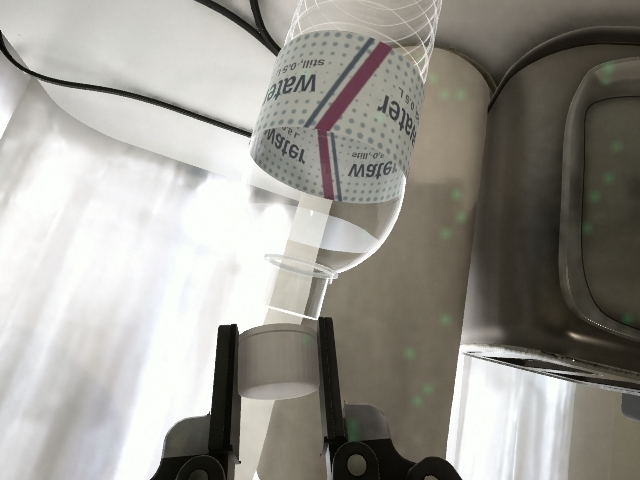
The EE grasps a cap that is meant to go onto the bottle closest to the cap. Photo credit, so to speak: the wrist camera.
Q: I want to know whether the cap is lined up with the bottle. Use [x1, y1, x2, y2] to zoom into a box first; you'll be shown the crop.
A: [210, 280, 350, 420]
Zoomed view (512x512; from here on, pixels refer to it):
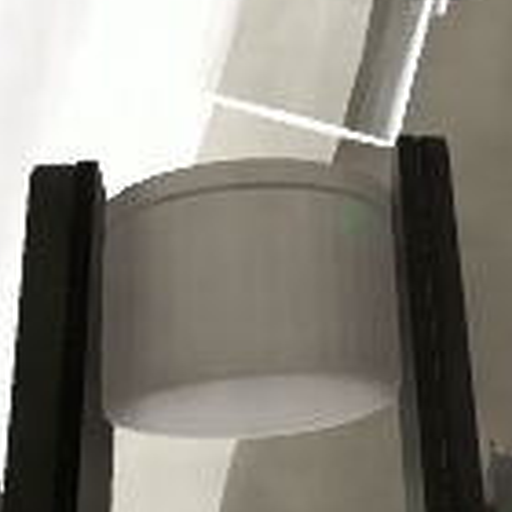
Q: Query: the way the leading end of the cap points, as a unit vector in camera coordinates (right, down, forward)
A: [-0.09, -0.84, 0.54]
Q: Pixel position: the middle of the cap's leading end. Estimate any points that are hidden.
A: (247, 211)
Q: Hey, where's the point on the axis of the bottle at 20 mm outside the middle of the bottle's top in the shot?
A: (230, 323)
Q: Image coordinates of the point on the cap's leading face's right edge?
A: (387, 207)
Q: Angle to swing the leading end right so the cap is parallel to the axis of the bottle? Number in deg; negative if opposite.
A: 17
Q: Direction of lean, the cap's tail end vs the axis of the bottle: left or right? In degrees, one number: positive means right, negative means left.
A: 17
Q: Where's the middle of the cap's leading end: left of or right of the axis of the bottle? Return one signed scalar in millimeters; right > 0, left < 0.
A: -1.3
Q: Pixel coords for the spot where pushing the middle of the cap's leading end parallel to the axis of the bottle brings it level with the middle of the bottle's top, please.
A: (273, 114)
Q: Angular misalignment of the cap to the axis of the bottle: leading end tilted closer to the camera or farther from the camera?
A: Farther
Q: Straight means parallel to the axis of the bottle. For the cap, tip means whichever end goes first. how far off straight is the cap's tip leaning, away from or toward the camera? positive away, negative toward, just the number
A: +22°
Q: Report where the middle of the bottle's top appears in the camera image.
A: (285, 118)
